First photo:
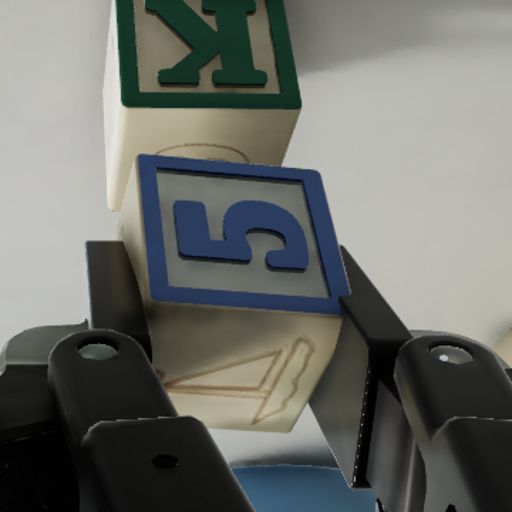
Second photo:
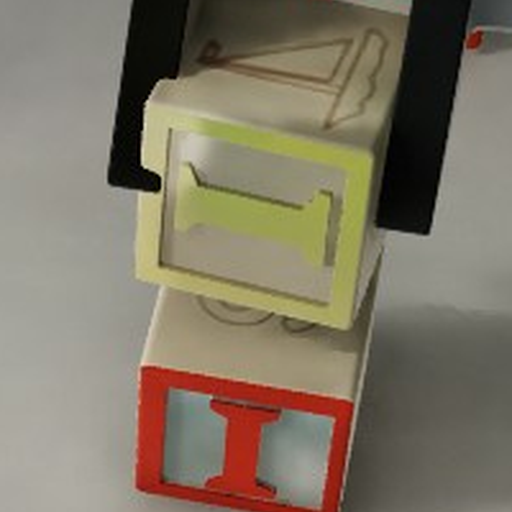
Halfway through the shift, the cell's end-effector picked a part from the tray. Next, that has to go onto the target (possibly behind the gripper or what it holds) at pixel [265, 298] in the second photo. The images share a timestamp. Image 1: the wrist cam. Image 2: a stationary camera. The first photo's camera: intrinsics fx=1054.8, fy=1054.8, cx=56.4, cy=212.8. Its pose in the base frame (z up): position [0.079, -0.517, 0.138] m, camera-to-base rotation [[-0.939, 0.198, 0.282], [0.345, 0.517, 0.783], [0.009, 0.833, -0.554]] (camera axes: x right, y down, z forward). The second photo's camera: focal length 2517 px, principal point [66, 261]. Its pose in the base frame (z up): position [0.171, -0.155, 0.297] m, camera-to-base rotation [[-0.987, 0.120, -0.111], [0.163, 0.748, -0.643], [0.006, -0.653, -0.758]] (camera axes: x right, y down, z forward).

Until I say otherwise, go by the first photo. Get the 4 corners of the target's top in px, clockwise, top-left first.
[120, 106], [305, 108], [267, 214], [107, 213]

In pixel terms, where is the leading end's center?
[205, 225]

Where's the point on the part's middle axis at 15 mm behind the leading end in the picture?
[215, 297]

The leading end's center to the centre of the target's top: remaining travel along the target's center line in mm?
12.8 mm

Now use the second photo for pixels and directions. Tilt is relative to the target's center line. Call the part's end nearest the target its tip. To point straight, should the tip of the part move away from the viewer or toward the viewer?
away

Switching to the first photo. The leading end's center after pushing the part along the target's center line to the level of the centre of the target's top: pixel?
[198, 163]

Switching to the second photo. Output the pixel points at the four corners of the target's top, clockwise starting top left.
[180, 200], [387, 234], [356, 403], [138, 365]

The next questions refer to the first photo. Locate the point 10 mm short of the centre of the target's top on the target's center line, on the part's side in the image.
[204, 212]

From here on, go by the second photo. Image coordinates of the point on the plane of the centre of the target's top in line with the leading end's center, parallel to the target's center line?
[264, 296]

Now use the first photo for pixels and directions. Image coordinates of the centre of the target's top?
[199, 164]

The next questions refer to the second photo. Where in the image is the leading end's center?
[270, 235]

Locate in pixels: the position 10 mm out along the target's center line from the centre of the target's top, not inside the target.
[270, 251]

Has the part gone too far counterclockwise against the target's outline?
No

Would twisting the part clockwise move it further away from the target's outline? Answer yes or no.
Yes

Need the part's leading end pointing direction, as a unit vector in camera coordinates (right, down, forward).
[-0.04, 0.76, 0.65]

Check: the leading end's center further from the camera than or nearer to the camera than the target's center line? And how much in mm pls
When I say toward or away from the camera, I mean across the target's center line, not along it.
0.3 mm further

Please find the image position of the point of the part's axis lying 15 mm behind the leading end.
[281, 147]

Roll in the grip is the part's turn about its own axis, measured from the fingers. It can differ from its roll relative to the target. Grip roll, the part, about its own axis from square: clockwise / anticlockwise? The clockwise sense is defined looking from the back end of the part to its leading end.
clockwise

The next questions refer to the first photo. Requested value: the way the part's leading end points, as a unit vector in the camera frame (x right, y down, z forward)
[-0.01, -0.74, 0.68]

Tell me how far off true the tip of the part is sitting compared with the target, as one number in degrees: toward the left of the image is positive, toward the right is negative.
2°

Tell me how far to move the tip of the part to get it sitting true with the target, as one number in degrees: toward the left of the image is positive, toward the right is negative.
-2°
